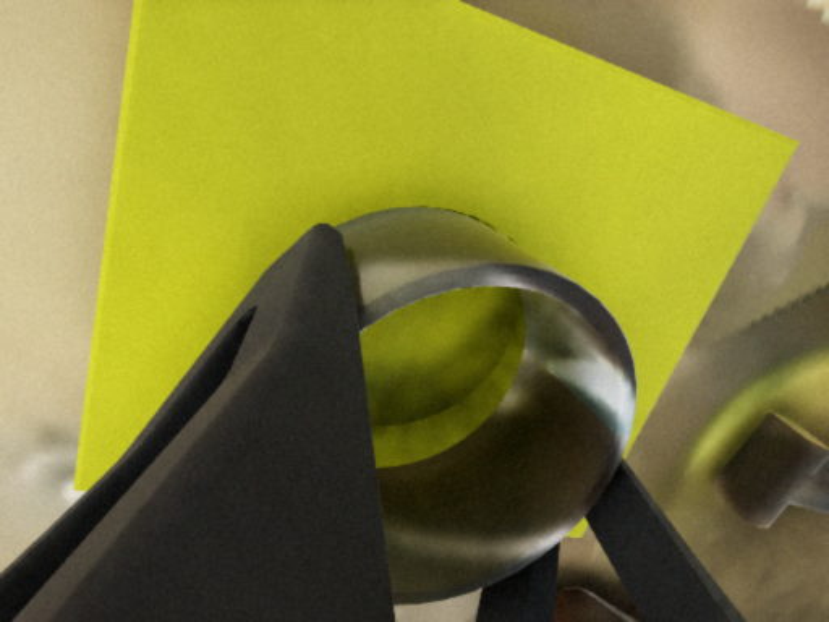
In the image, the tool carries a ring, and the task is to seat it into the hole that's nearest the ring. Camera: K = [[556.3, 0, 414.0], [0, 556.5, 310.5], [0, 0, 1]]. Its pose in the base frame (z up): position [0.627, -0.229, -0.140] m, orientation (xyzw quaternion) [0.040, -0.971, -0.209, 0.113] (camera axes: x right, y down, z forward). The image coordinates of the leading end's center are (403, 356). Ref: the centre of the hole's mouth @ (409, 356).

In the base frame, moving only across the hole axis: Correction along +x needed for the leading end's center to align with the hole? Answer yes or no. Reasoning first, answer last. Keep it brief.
Move right ≈ 1.1 mm, along [-0.90, -0.43, 0.00]
Move to the far side ≈ 2.9 mm, along [-0.43, 0.90, 0.00]
x: 1.1 × -0.9 + 2.9 × -0.43 = -2.2 mm
Answer: no
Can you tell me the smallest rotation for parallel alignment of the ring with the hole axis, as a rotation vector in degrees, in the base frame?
[-1, 6, 0]
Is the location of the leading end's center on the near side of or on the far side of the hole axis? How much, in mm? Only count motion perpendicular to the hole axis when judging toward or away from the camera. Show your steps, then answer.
Leading end at (403, 356), hole at (409, 356)
Gap along the axis ≈ 4.1 mm
Pushed straight in, it lands at (399, 346)
Its miss has a component of 13.2 px to the near side
Scale that way ≈ 4.52 px/mm
Offset = 13.2 / 4.52 = 2.9 mm
Answer: near side, 2.9 mm
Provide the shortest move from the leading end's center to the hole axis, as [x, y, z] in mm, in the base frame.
[-2.3, 2.2, 0.0]
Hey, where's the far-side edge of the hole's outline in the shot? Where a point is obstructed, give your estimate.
(451, 463)
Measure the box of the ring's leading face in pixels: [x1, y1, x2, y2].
[244, 206, 539, 479]
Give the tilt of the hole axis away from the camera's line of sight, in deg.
32°
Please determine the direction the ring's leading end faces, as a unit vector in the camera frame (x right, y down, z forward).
[-0.30, -0.39, 0.87]
